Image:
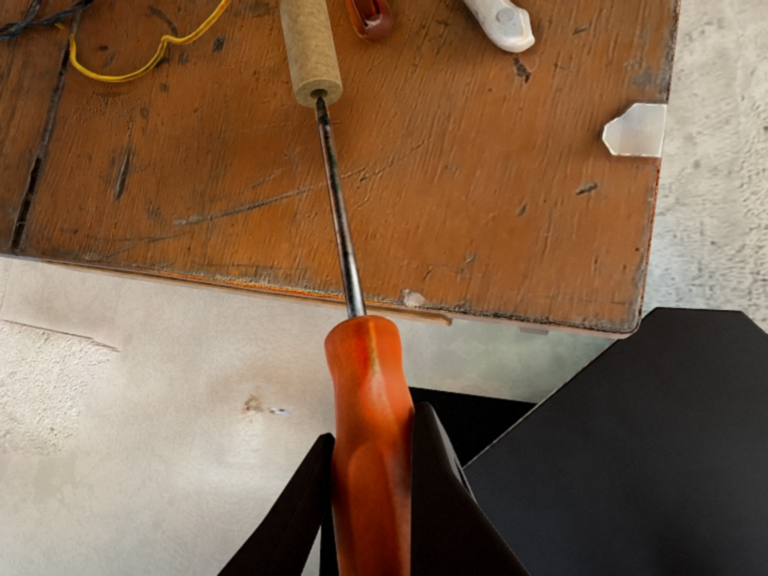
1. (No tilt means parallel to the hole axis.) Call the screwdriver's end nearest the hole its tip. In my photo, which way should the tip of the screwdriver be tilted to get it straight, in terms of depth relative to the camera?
Toward the camera

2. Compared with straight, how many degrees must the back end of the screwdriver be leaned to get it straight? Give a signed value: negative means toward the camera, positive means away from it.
+20.6°

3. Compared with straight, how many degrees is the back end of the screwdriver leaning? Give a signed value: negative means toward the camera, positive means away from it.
-20.6°
